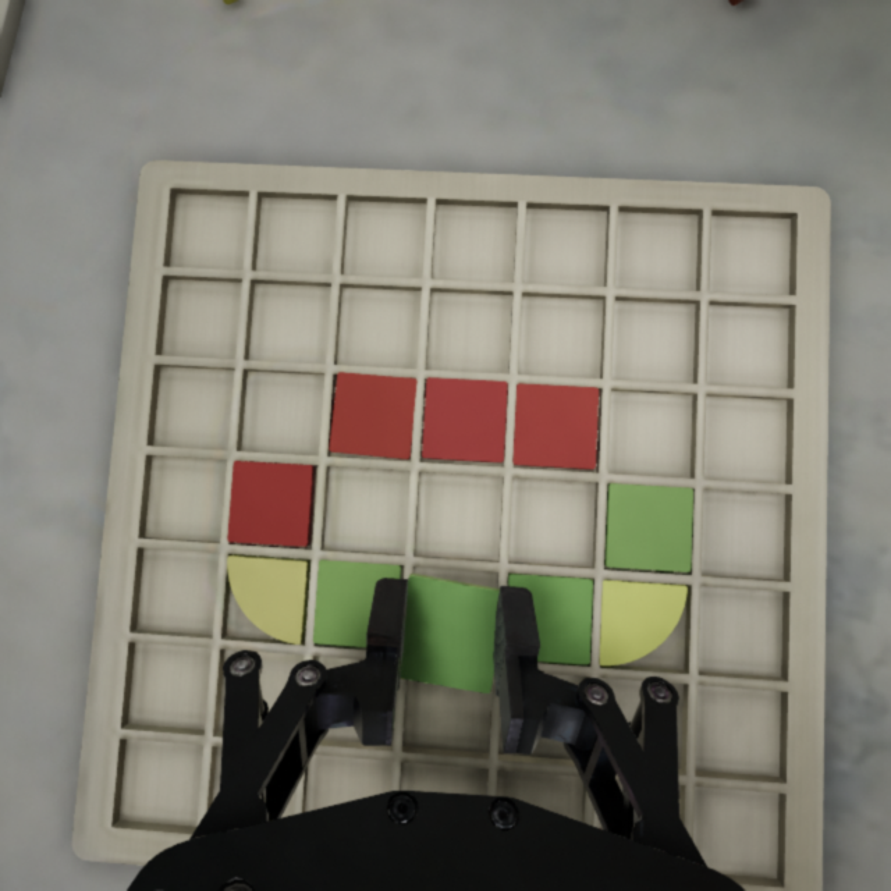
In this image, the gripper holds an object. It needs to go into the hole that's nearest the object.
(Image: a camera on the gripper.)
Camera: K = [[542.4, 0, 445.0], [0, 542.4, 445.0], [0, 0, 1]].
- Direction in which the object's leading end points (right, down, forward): [-0.03, 0.07, 1.00]
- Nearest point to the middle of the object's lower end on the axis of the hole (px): (451, 636)
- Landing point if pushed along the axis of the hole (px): (451, 607)
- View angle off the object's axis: 15 degrees
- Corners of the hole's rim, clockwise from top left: (412, 565), (499, 571), (494, 660), (407, 653)
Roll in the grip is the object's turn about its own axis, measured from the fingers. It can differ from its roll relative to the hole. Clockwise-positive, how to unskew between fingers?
-6°
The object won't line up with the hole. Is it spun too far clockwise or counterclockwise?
It's spun 7° too far clockwise.
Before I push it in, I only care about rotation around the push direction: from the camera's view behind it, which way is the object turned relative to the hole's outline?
Clockwise
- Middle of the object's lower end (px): (449, 630)
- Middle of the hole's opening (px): (453, 612)
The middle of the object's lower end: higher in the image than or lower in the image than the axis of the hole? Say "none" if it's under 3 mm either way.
none
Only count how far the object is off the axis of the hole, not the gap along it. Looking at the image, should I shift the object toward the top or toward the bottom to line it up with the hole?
Shift it toward the bottom of the image.
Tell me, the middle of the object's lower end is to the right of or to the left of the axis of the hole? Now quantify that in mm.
1 mm left
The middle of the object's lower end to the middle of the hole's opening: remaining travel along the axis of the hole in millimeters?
Unclear when looking along the axis: roughly 22 to 40 mm. A side view would settle it.
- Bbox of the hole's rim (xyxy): [407, 565, 499, 660]
